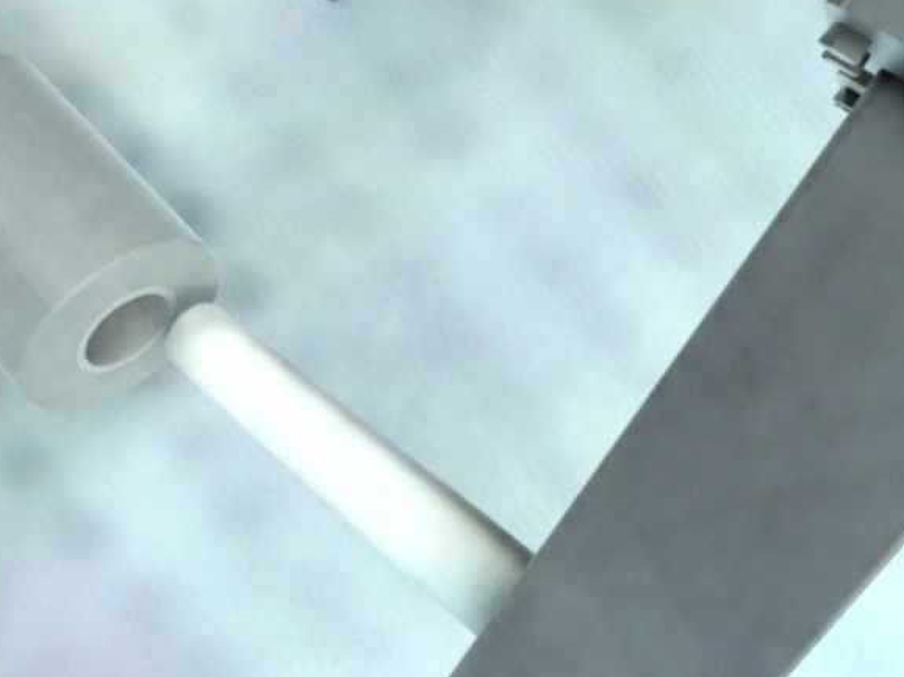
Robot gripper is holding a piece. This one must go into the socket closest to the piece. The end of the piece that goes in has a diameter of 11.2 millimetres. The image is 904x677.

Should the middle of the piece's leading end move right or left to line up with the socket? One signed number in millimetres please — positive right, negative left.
-6.3
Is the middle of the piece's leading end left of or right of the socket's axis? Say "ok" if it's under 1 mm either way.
Right
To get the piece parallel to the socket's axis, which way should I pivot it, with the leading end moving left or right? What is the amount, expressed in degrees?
7 deg right
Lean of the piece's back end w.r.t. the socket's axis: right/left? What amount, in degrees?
7 deg right
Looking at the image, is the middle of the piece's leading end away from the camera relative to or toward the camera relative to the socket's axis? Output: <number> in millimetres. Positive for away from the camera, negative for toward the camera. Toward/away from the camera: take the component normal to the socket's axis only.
2.6
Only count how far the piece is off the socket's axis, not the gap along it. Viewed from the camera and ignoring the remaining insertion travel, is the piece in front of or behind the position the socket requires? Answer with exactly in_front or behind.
behind
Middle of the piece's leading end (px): (186, 326)
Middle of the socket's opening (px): (127, 330)
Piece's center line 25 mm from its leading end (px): (316, 434)
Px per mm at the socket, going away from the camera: 3.5
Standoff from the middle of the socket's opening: 4.1 mm
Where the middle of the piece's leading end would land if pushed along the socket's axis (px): (169, 307)
